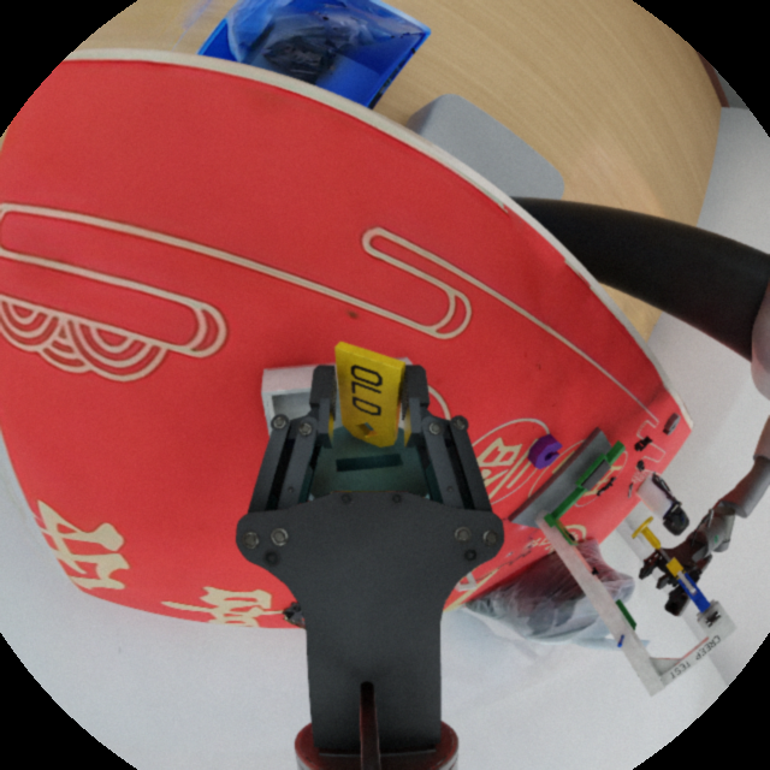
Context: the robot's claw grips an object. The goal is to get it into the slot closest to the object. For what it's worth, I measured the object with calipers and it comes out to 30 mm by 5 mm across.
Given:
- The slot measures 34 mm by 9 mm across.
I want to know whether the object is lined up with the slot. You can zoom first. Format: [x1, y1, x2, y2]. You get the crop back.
[250, 300, 460, 510]
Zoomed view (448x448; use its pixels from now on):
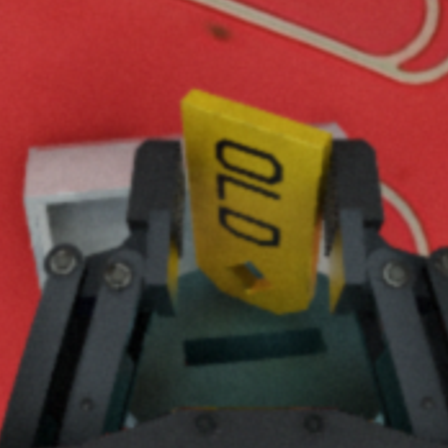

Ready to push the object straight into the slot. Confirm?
Not yet. Swing the object's rear end 14° to the far side, pivoting on its leading end. Roll it 35° counterclockwise, as seen from its rear end. Shift the object 13.9 mm to the near side. Then push it straight in.

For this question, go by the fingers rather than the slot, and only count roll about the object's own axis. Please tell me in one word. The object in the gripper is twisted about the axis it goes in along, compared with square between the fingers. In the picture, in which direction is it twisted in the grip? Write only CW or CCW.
CW

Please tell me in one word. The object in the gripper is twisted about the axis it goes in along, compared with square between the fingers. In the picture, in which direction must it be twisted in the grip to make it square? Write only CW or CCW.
CCW
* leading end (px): [254, 296]
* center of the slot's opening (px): [254, 347]
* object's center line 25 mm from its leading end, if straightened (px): [254, 214]
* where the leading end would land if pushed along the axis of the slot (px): [254, 308]
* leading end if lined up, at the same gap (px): [254, 334]
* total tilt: 14°
